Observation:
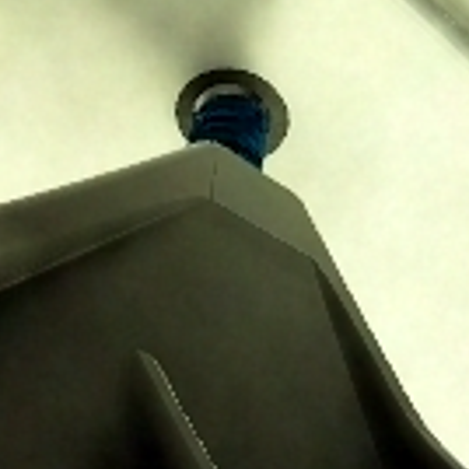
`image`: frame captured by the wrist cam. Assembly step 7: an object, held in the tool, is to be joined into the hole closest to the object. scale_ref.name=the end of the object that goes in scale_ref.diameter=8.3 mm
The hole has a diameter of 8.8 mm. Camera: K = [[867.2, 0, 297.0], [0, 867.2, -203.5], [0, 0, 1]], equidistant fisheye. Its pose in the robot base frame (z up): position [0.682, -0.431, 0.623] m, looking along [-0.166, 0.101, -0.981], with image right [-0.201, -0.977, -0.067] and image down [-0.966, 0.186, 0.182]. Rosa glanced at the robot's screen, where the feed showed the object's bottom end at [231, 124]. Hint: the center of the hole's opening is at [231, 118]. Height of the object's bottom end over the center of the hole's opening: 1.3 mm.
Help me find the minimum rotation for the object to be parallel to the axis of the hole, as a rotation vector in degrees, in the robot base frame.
[-2, -3, 0]
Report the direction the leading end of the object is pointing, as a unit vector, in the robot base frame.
[-0.04, 0.04, -1.00]
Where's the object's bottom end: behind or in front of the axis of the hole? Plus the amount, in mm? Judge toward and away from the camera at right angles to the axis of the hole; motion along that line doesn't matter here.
0 mm
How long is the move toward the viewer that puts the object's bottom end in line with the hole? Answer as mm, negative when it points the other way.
0
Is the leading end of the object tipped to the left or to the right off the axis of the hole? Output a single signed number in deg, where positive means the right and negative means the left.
-1
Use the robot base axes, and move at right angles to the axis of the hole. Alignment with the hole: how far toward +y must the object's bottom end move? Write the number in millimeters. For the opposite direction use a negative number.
0
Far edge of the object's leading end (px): [223, 154]
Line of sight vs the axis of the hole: 33°
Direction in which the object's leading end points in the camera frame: [0.04, -0.13, 0.99]
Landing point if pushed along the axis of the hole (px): [232, 118]
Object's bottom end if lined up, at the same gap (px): [230, 124]
